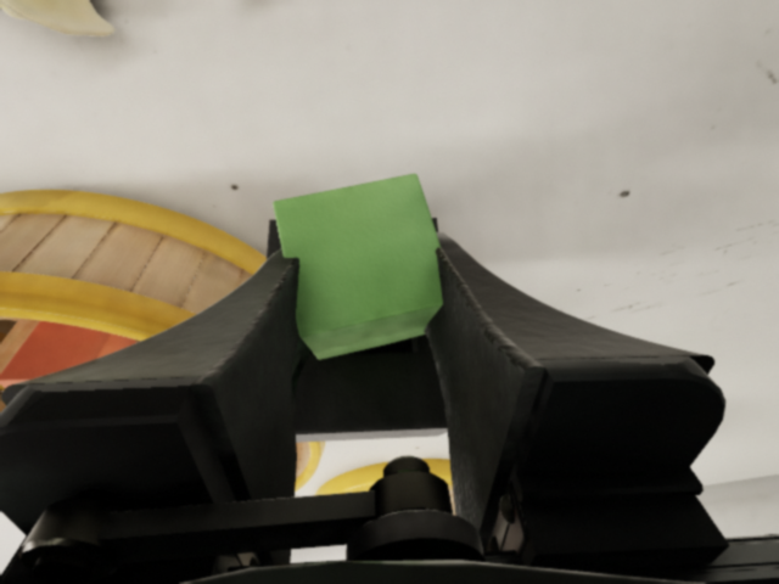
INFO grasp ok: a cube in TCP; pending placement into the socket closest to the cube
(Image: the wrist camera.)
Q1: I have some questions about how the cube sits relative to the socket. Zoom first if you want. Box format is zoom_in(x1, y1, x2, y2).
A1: zoom_in(220, 120, 540, 440)
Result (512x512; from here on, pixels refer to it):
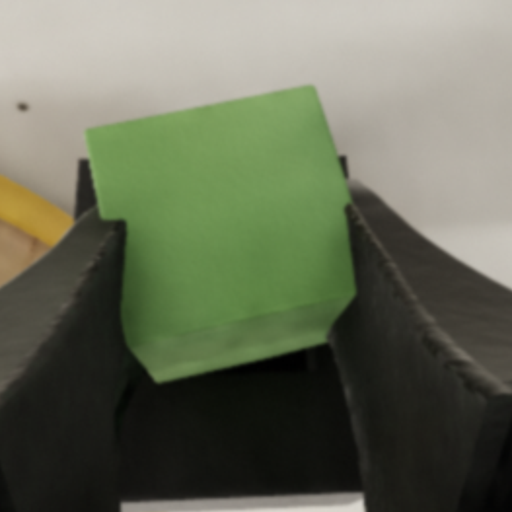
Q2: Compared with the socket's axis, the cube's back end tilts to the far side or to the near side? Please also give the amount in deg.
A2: Near side, 6°
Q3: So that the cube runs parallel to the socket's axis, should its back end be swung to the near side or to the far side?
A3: Far side
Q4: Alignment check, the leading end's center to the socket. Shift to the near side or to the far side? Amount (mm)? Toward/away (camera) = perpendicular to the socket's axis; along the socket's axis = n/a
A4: 0 mm
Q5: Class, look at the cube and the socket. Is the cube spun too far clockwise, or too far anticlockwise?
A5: anticlockwise
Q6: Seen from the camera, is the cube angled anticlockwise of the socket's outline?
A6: Yes
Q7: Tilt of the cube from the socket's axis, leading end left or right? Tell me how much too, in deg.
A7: Right, 1°
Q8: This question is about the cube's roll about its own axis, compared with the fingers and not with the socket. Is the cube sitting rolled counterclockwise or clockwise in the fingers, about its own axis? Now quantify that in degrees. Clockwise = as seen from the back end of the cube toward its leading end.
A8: Counterclockwise, 13°
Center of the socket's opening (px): [211, 279]
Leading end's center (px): [228, 276]
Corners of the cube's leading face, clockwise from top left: [119, 216], [293, 177], [341, 339], [156, 387]
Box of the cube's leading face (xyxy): [119, 177, 341, 387]
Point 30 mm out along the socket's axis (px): [204, 203]
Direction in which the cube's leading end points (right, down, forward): [-0.04, 0.30, 0.95]
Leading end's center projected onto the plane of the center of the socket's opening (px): [228, 280]
